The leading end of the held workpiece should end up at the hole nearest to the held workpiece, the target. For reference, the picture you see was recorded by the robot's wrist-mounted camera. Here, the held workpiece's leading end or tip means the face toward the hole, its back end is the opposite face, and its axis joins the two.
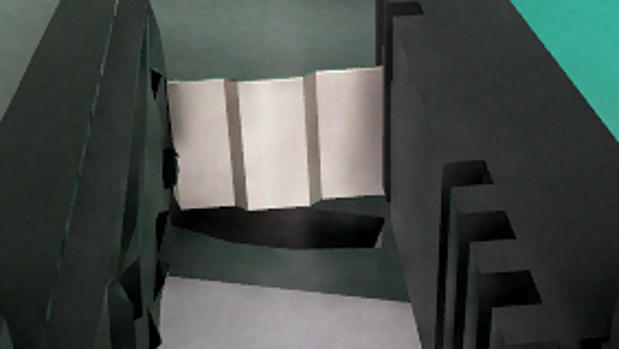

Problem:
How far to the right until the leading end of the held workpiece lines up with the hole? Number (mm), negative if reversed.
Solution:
-0.6

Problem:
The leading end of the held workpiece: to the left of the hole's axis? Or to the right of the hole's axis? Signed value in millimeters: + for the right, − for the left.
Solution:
0.6

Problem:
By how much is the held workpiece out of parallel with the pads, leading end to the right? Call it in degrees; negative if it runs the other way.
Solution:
0.0

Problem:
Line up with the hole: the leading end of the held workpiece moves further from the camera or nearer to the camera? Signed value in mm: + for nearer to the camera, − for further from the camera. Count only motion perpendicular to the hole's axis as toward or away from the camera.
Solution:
-0.2

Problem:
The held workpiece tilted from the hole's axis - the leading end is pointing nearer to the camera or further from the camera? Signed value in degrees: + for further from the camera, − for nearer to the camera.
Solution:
-13.1

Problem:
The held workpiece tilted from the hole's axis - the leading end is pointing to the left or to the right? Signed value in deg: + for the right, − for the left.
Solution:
17.1

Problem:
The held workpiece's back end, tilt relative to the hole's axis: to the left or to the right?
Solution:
left

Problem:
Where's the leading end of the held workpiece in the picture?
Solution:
[288, 197]

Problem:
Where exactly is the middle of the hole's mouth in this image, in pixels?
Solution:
[271, 225]

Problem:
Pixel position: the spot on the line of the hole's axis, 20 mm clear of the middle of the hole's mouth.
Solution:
[330, 13]

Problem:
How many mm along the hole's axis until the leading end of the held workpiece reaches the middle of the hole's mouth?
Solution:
3.5 mm

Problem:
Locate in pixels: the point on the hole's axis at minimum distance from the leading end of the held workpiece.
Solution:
[280, 193]
